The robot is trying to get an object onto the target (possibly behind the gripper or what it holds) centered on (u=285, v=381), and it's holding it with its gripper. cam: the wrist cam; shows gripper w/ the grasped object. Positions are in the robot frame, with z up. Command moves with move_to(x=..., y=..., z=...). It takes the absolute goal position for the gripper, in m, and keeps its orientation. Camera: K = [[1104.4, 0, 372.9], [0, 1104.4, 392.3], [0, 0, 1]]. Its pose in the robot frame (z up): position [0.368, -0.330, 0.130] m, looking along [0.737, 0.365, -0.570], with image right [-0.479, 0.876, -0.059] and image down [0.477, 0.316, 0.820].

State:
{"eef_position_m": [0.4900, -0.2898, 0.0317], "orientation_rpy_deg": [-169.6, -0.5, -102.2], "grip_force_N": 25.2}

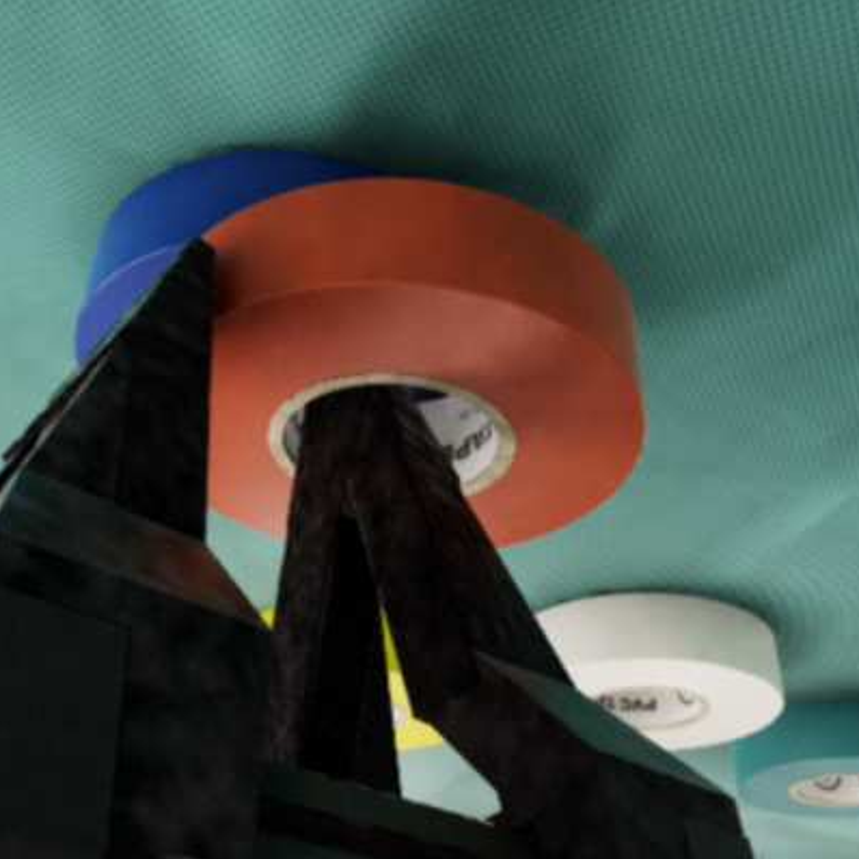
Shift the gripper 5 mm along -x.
move_to(x=0.4850, y=-0.2898, z=0.0317)

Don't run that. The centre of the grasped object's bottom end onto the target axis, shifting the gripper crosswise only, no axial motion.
move_to(x=0.5119, y=-0.2994, z=0.0317)
